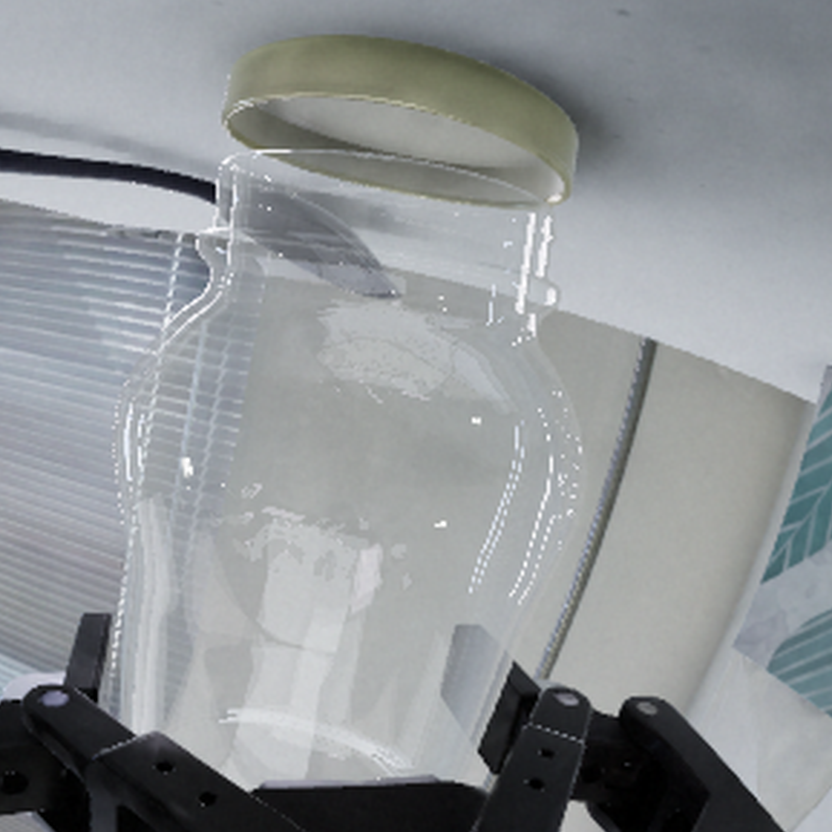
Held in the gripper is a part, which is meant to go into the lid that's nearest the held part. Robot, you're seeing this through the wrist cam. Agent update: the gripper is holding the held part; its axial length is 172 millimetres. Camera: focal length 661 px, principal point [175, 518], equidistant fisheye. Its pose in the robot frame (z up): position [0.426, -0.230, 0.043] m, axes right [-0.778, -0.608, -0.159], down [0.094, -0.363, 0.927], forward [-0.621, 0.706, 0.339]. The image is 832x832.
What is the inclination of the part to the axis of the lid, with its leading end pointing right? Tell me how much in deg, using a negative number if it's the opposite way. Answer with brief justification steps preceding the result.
Leading end at [388, 182]
50 mm back along its center line: [352, 453]
If it were straight, that would be at [334, 454]
The difference has a component of 17.9 px right
At about 5.4 px/mm, that's 17.9 / 5.4 = 3.3 mm
Its back end leans asin(3.3 / 50) = 4° that way, so its leading end points left
Answer: -4
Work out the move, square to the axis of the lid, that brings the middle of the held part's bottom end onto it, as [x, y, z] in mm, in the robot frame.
[-6.5, 3.8, 0.0]
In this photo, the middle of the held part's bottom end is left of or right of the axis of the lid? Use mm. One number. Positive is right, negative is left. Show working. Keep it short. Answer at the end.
Leading end at [388, 182], lid at [396, 158]
Gap along the axis ≈ 6.6 mm
Pushed straight in, it lands at [393, 147]
Its miss has a component of 3.9 px left
Scale that way ≈ 5.56 px/mm
Offset = 3.9 / 5.56 = 0.7 mm
Answer: -0.7
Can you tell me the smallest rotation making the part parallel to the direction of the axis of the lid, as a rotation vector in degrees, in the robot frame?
[-1, 6, 0]
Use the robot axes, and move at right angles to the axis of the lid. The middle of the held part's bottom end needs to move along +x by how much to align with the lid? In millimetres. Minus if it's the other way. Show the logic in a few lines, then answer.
Move right ≈ 0.7 mm, along [-0.58, -0.81, 0.00]
Move farther from the camera ≈ 7.5 mm, along [-0.81, 0.58, 0.00]
x: 0.7 × -0.58 + 7.5 × -0.81 = -6.5 mm
Answer: -6.5
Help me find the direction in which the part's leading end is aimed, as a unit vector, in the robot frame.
[0.10, 0.01, -0.99]
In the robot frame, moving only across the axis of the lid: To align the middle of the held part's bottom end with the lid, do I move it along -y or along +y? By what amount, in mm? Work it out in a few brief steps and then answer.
Move right ≈ 0.7 mm, along [-0.58, -0.81, 0.00]
Move farther from the camera ≈ 7.5 mm, along [-0.81, 0.58, 0.00]
y: 0.7 × -0.81 + 7.5 × 0.58 = 3.8 mm
Answer: +y, 3.8 mm
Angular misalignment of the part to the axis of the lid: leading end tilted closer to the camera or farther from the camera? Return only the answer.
Closer
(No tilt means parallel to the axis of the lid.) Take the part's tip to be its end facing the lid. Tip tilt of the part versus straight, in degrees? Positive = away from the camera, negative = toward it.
-4°
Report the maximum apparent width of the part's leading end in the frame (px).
339 px
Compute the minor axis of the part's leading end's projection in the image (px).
47 px
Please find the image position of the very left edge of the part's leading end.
[224, 166]
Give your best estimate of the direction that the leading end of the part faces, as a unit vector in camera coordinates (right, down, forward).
[0.07, -0.92, -0.39]
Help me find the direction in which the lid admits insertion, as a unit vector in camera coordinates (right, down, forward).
[0.16, -0.93, -0.34]
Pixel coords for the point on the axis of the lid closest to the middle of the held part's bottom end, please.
[390, 191]
